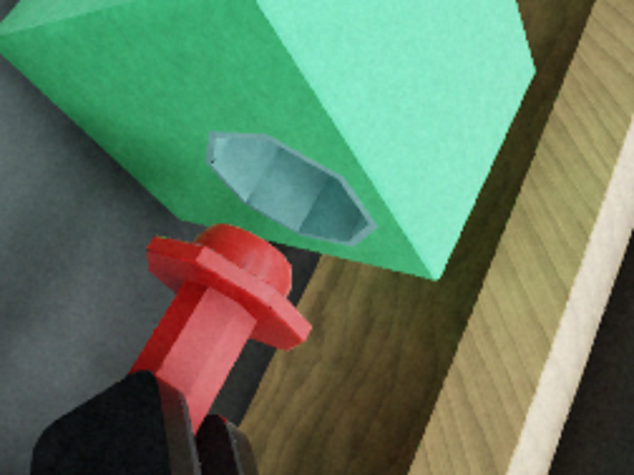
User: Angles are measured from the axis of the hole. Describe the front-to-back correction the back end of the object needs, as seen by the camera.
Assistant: Leaning away from the camera
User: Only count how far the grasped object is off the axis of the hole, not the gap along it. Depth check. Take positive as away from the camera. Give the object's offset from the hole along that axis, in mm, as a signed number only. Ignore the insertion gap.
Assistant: -2.8
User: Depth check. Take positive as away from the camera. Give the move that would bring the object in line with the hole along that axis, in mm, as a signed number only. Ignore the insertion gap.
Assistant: +2.8
